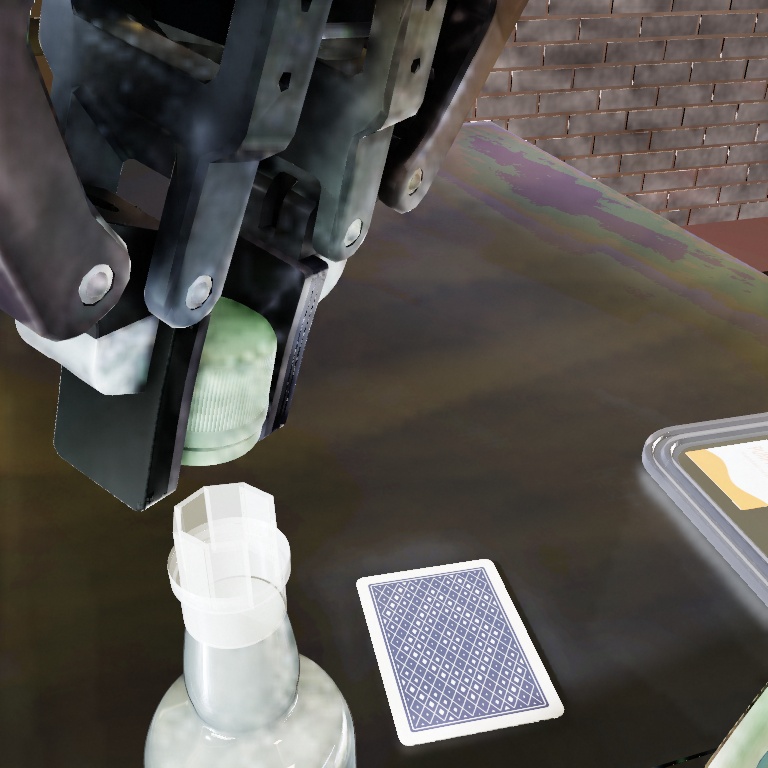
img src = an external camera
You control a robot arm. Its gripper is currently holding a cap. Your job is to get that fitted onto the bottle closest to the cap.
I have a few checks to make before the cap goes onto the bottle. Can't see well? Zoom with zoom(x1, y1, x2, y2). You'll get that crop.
zoom(0, 320, 350, 670)
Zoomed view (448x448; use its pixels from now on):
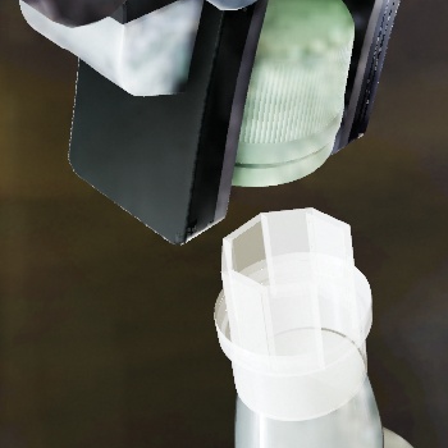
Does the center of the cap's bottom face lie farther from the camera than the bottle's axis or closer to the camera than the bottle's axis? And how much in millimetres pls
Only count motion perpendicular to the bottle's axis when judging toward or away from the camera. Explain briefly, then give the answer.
Lower end at [244, 130], bottle at [287, 248]
Gap along the axis ≈ 21.9 mm
Pushed straight on, it lands at [261, 253]
Its miss has a component of 1.5 px closer to the camera
Scale that way ≈ 4.1 px/mm
Offset = 1.5 / 4.1 = 0.4 mm
Final answer: 0.4 mm closer
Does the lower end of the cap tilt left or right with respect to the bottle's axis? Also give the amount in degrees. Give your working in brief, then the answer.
Lower end at [244, 130]
10 mm back along its center line: [252, 71]
If it were straight, that would be at [236, 68]
The difference has a component of 15.2 px right
At about 7.56 px/mm, that's 15.2 / 7.56 = 2.0 mm
Its top leans asin(2.0 / 10) = 12° that way, so its lower end points left
Final answer: 12 deg left
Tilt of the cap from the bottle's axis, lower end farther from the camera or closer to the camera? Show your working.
Lower end at [244, 130]
10 mm back along its center line: [252, 71]
If it were straight, that would be at [236, 68]
The difference has a component of 3.4 px closer to the camera
At about 3.52 px/mm, that's 3.4 / 3.52 = 1.0 mm
Its top leans asin(1.0 / 10) = 6° that way, so its lower end points farther from the camera
Final answer: farther
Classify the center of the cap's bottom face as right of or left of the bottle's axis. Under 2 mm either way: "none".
left
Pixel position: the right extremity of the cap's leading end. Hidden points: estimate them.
[333, 133]
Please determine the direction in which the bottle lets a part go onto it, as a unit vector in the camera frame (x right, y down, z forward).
[0.00, 0.87, 0.50]
